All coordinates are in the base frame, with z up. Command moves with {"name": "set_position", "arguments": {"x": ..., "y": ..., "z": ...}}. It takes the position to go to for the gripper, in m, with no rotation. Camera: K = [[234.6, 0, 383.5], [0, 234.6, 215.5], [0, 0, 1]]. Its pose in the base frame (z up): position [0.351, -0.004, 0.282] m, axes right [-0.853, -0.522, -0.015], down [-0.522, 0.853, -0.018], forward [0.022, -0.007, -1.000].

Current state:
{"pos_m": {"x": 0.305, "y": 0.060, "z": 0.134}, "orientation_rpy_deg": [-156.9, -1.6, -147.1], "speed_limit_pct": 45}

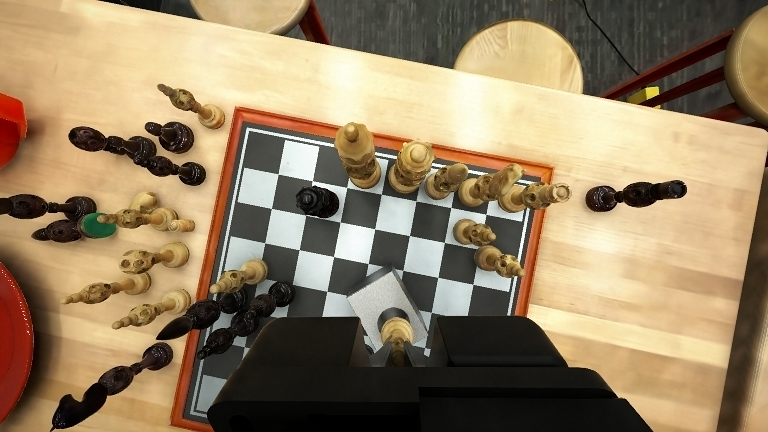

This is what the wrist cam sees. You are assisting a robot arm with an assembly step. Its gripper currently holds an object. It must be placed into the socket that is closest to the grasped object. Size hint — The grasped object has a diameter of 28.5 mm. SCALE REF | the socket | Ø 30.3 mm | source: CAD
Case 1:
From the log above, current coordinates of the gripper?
{"x": 0.305, "y": 0.060, "z": 0.134}

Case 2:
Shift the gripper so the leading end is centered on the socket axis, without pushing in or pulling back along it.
{"name": "set_position", "arguments": {"x": 0.309, "y": 0.058, "z": 0.134}}
